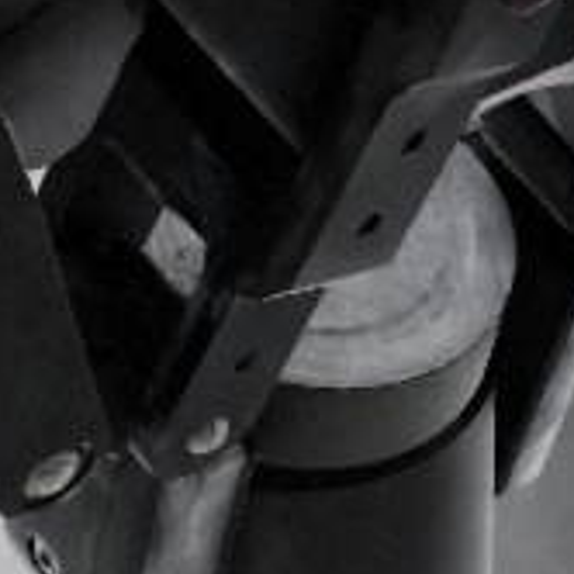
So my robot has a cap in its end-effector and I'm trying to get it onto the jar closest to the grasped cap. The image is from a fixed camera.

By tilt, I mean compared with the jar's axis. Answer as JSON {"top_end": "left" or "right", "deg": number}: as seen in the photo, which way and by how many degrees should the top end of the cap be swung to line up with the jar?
{"top_end": "left", "deg": 11}
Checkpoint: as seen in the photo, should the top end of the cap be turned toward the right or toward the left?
left
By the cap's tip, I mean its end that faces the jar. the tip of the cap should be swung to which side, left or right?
right
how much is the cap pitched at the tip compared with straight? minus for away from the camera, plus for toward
-10°
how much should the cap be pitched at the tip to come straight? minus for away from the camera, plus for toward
+10°
